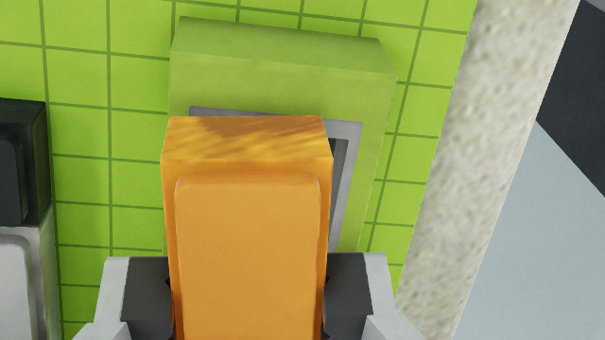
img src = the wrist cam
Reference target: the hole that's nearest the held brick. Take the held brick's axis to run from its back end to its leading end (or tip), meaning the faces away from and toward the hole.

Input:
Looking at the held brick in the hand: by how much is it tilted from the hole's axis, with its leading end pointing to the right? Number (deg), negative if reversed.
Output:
-1
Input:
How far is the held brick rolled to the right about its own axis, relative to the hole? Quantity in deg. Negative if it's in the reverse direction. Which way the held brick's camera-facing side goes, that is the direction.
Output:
-6
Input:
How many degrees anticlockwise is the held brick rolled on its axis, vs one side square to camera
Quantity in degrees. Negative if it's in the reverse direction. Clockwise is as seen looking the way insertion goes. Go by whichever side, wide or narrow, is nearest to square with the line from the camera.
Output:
-1
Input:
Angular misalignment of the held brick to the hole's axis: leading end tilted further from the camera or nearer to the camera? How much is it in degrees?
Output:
Further, 1 deg
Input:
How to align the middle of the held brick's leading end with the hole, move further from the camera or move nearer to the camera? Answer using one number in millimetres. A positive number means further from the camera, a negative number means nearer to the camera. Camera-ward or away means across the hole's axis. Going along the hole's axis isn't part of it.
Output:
14.3
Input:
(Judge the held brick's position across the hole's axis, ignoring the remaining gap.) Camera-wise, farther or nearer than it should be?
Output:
Nearer
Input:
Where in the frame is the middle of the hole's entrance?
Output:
(260, 246)
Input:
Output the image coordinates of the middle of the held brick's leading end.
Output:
(247, 239)
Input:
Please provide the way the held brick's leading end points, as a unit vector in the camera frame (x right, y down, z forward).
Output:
[-0.09, -0.49, 0.86]
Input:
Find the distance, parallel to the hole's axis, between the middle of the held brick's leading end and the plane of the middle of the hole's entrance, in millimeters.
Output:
16.2 mm
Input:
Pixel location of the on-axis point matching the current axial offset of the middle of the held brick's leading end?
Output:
(261, 286)
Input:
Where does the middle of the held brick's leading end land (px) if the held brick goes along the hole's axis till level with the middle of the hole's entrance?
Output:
(247, 201)
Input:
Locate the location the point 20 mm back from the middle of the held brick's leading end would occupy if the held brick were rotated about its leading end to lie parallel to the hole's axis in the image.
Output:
(248, 298)
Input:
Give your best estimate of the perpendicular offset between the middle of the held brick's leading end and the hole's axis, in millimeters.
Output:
14.6 mm
